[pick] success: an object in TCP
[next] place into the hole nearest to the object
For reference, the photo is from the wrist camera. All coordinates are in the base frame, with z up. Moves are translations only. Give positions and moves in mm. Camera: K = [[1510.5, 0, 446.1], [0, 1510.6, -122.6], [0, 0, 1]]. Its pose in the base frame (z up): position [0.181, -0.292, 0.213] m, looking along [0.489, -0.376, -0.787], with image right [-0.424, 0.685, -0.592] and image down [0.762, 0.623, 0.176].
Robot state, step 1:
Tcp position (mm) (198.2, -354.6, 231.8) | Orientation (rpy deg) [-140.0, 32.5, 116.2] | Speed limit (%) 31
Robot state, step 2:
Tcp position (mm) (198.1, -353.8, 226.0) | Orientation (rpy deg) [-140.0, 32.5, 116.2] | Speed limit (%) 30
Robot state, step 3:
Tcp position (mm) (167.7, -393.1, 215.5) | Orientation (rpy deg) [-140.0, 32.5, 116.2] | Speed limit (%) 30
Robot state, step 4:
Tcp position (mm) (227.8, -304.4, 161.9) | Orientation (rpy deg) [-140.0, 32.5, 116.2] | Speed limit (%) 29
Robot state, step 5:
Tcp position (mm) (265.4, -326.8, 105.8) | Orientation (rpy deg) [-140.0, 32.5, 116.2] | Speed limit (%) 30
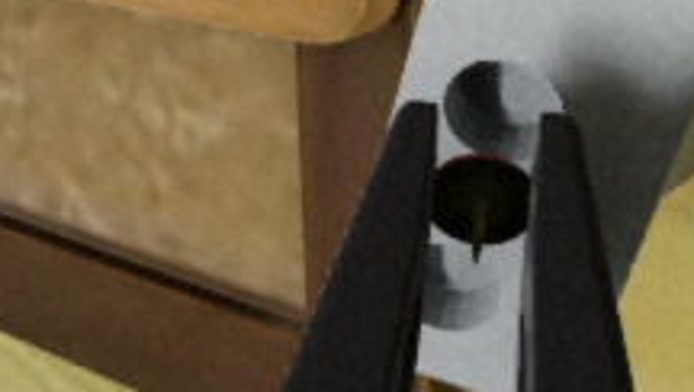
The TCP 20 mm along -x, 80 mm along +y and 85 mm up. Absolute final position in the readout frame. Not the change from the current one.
(245.4, -246.8, 190.8)

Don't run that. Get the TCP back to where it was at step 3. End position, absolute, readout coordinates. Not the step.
(167.7, -393.1, 215.5)

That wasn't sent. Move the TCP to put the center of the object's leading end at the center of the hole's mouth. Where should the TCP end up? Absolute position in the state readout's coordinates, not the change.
(265.1, -332.3, 95.7)
